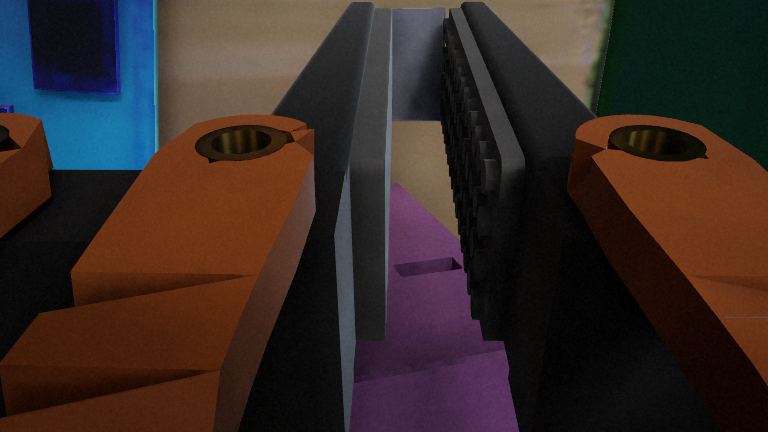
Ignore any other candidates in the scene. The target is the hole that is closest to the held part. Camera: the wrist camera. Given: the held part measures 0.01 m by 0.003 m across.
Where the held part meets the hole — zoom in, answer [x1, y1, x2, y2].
[260, 0, 670, 410]
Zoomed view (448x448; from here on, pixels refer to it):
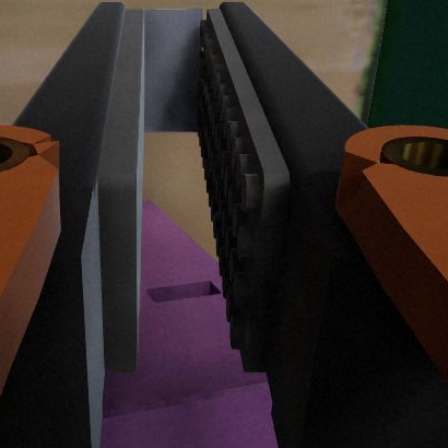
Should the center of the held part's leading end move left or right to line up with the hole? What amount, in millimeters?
Right, 2 mm
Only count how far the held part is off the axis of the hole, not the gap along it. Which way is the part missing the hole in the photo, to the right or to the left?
It's missing it to the left.
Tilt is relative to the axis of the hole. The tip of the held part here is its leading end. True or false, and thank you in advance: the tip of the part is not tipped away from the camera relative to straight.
True
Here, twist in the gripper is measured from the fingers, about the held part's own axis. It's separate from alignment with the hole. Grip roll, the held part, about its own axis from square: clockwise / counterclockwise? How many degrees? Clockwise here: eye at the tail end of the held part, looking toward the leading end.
Clockwise, 9 degrees
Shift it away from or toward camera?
Away
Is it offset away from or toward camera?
Toward
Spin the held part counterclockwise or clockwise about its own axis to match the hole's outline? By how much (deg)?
Counterclockwise, 26 degrees
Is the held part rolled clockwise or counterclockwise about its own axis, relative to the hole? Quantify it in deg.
Clockwise, 26 degrees
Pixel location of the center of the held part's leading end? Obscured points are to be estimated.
(170, 132)
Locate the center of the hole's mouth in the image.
(183, 291)
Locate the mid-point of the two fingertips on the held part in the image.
(171, 74)
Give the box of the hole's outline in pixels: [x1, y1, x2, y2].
[144, 280, 222, 303]
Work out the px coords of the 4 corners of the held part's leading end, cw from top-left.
(140, 132), (143, 132), (200, 132), (199, 132)
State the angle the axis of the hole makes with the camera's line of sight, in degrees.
66 degrees
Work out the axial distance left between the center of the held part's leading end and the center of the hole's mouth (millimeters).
30 mm
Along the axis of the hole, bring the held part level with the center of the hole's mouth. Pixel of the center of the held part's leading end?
(170, 294)
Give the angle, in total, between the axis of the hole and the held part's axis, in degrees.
10 degrees
